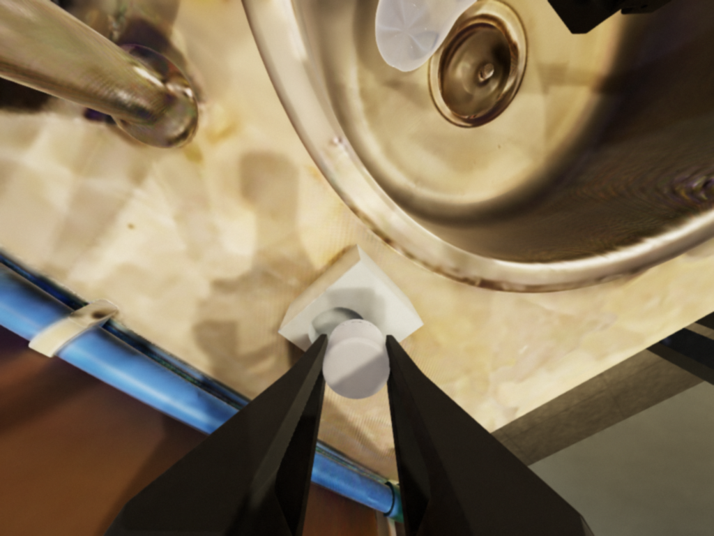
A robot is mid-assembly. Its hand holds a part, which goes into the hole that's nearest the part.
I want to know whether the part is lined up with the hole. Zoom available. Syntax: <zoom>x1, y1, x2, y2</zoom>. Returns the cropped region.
<zoom>260, 260, 430, 430</zoom>
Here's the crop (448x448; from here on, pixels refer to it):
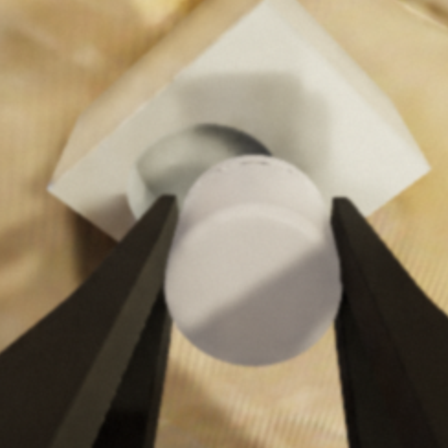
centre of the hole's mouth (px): (205, 190)
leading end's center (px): (254, 223)
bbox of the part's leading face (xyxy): [181, 154, 326, 289]
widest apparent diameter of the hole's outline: 155 px
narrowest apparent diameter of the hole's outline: 126 px
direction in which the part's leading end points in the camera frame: [0.01, -0.17, 0.99]
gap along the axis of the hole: 11.9 mm
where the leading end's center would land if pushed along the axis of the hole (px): (250, 186)

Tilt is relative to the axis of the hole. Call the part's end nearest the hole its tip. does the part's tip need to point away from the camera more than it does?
no

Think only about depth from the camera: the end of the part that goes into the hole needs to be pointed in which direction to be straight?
Toward the camera

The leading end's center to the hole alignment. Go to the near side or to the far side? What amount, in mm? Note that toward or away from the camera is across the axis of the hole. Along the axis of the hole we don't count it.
far side, 0.4 mm

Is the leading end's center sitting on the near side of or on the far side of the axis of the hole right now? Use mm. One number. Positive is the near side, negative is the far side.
0.4

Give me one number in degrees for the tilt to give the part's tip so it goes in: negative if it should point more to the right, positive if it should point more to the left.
+4°
